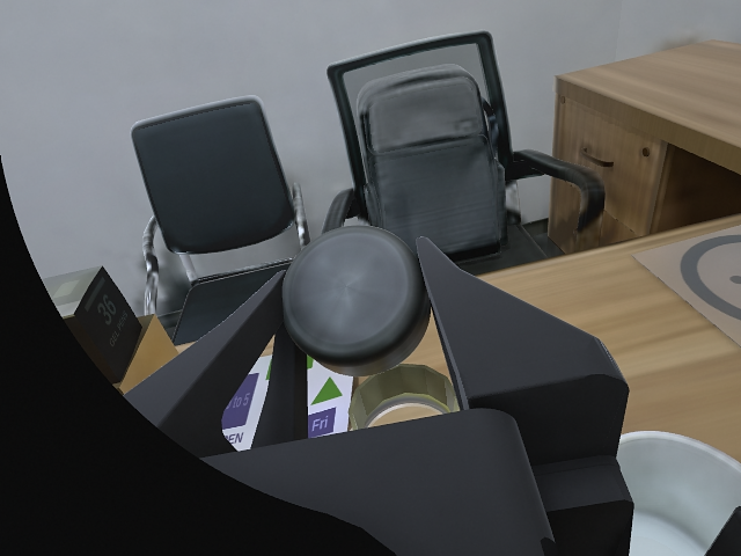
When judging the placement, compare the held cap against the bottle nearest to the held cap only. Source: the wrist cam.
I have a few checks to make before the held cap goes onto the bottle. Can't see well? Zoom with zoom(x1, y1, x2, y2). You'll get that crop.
zoom(210, 170, 580, 540)
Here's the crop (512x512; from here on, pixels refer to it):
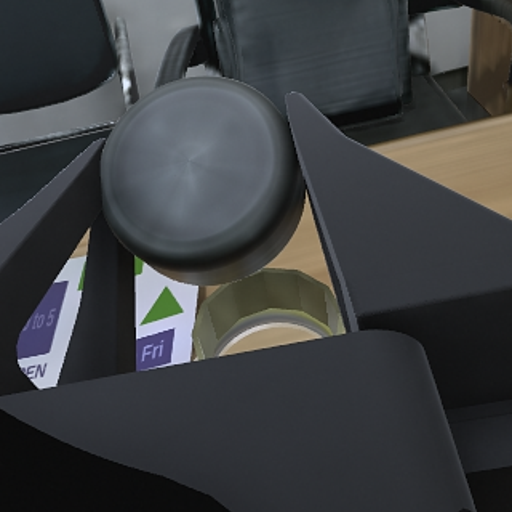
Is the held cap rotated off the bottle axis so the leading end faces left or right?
right
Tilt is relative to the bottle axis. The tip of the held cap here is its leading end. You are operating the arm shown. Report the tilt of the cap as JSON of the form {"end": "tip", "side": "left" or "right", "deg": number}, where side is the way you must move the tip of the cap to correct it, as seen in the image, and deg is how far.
{"end": "tip", "side": "left", "deg": 8.4}
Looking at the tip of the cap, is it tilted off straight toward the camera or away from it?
Away
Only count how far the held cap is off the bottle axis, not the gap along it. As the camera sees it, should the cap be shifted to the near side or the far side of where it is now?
the near side
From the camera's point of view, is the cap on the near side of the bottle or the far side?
The far side.
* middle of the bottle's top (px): (266, 325)
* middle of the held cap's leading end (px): (211, 191)
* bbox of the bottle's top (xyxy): [192, 267, 345, 395]
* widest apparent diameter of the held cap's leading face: 190 px
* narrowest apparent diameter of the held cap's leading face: 172 px
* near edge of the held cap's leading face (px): (240, 281)
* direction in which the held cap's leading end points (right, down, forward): [0.23, 0.39, 0.89]
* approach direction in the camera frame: [0.18, 0.80, 0.57]
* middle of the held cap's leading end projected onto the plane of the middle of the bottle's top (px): (235, 286)
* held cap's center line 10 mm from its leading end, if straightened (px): (203, 155)
